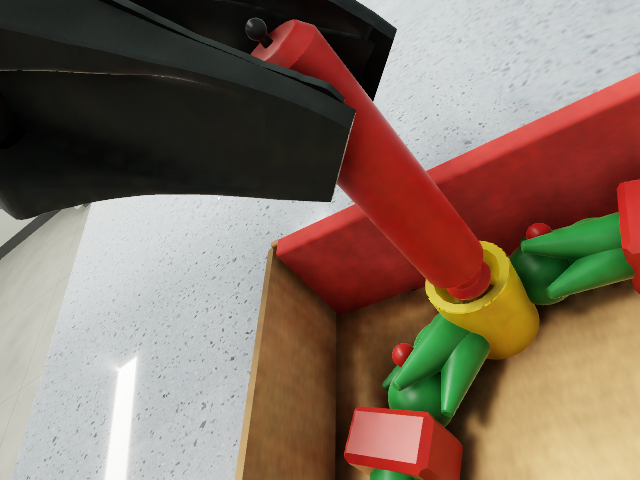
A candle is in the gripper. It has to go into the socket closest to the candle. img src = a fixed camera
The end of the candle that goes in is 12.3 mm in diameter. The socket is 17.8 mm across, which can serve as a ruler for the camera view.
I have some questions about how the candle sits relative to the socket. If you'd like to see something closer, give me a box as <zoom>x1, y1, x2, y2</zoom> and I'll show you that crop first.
<zoom>320, 160, 540, 380</zoom>
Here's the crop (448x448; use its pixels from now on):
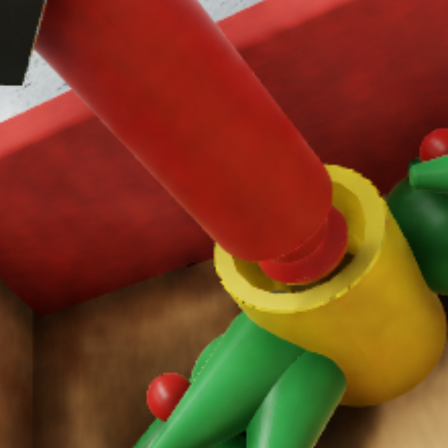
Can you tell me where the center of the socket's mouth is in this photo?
(296, 234)
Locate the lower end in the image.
(307, 248)
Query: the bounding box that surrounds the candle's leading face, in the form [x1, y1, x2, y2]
[263, 209, 352, 289]
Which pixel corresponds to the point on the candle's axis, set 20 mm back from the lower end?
(232, 160)
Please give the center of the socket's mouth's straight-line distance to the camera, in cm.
13.6 cm
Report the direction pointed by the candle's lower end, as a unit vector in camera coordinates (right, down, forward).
[0.62, 0.57, 0.55]
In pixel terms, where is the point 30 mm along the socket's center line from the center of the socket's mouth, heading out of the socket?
(200, 92)
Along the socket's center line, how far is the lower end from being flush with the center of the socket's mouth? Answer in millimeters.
2 mm
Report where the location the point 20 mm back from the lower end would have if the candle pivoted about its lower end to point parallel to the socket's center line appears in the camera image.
(244, 156)
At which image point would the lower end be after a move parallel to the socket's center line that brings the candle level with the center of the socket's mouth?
(313, 258)
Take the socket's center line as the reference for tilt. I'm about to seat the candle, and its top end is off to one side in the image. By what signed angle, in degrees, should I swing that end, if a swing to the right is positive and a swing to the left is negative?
4°
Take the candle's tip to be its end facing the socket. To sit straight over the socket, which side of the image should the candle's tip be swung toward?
Left
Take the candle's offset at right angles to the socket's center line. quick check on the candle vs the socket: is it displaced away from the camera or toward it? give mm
toward the camera, 5 mm
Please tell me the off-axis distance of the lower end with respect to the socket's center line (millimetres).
5
